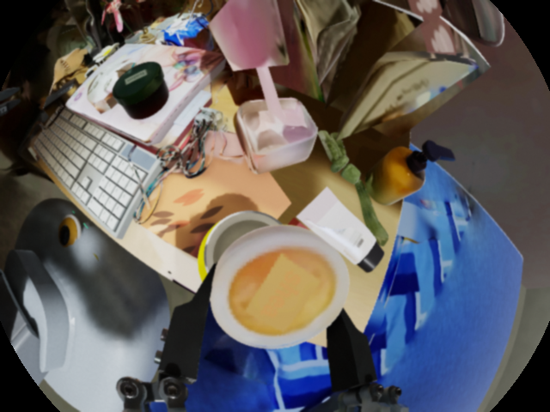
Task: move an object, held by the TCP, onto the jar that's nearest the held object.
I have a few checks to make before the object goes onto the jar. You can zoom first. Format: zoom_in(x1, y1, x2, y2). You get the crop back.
zoom_in(190, 170, 400, 380)
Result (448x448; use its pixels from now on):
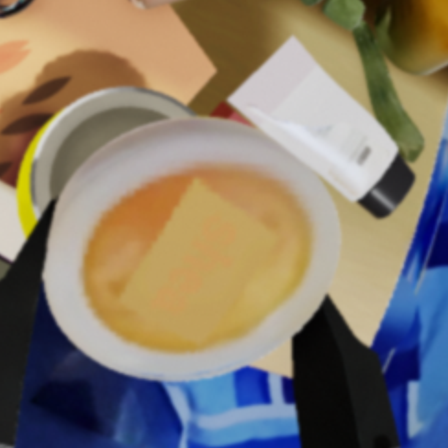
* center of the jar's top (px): (127, 183)
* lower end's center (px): (188, 247)
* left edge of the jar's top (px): (29, 179)
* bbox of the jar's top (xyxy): [30, 87, 226, 280]
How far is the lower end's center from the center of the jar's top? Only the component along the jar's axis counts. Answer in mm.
Unclear when looking along the axis: about 17 to 31 mm. A look from the side would help.
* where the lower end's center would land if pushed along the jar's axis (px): (179, 238)
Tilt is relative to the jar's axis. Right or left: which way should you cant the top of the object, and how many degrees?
Left, 5.6 degrees
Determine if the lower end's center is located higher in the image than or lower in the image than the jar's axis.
lower
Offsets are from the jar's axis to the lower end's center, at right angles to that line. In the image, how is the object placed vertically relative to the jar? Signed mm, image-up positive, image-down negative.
-16.9 mm
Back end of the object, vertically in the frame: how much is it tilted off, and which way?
25.5°, down
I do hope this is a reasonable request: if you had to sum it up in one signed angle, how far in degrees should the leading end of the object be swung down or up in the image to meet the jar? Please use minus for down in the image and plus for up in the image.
-25.5°
